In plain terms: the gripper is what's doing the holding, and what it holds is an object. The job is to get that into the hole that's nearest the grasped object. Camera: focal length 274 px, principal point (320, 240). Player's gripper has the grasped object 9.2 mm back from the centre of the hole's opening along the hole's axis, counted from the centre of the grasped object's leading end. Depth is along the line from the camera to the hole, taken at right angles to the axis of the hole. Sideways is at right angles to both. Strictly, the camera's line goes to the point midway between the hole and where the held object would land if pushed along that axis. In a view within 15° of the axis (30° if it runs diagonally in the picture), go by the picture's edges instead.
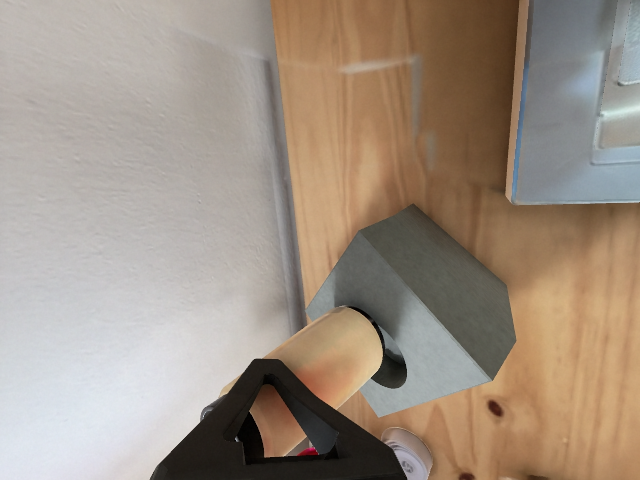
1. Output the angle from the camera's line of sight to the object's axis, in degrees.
41

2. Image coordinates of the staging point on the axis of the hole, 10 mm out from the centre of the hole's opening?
(365, 360)

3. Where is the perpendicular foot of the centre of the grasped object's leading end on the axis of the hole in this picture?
(365, 359)

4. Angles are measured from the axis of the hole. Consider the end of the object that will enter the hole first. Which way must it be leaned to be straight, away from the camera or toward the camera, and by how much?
Toward the camera, 16°

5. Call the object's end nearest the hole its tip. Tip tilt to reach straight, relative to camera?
16° toward the camera.

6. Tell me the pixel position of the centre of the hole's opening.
(373, 353)

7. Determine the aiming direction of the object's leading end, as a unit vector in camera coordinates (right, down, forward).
[0.61, -0.14, 0.78]

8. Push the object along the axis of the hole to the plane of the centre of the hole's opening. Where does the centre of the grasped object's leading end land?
(361, 332)

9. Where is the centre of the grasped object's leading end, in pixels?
(353, 338)

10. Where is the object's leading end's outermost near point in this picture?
(374, 320)

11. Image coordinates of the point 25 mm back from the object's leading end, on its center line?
(334, 353)

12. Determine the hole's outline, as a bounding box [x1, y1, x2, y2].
[345, 318, 407, 388]

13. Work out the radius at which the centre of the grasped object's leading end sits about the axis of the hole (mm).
17.5
